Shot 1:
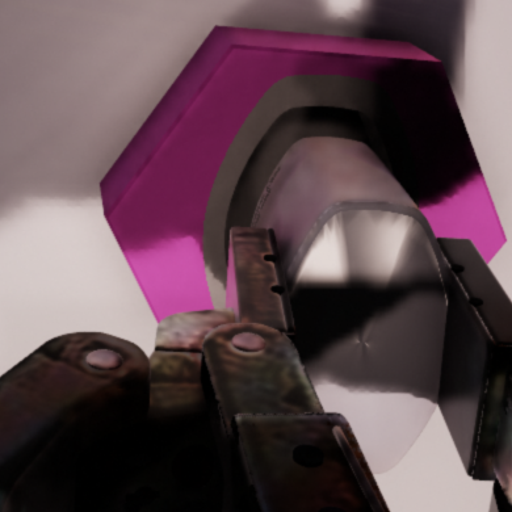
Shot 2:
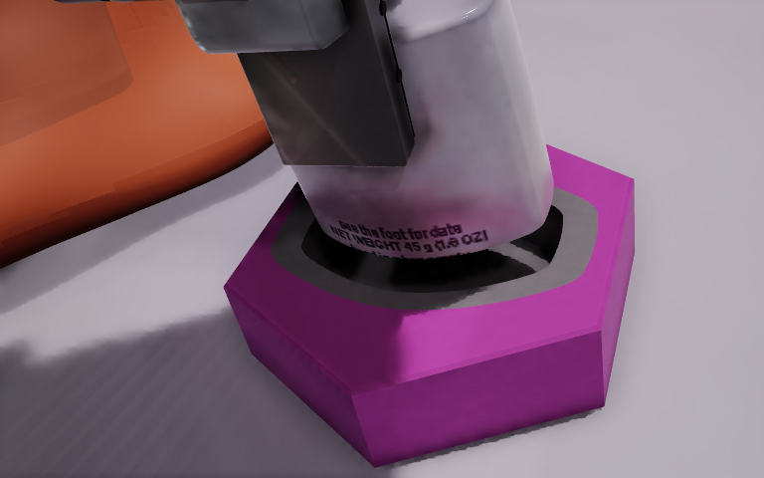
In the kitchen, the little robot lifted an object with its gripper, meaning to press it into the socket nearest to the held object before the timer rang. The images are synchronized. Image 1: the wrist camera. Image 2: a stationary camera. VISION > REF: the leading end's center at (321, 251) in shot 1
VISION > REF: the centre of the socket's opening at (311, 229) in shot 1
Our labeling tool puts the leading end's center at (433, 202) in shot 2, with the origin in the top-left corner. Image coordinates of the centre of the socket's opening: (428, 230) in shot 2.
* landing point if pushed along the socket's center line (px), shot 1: (313, 238)

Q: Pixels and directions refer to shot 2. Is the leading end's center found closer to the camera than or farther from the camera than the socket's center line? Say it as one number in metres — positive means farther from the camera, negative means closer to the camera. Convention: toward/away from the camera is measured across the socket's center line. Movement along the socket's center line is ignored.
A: -0.0003
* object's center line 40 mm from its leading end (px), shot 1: (356, 330)

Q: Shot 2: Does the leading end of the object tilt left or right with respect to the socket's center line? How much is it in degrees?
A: right, 7°
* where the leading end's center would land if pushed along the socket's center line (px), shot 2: (438, 229)
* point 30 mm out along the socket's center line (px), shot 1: (354, 294)

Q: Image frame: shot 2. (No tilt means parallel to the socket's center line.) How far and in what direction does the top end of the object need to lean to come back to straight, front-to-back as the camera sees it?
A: 5° away from the camera

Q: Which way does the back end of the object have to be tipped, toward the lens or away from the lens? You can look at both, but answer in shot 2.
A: Away from the lens
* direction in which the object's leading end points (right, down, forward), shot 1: [0.02, -0.18, 0.98]
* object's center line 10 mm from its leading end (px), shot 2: (419, 164)
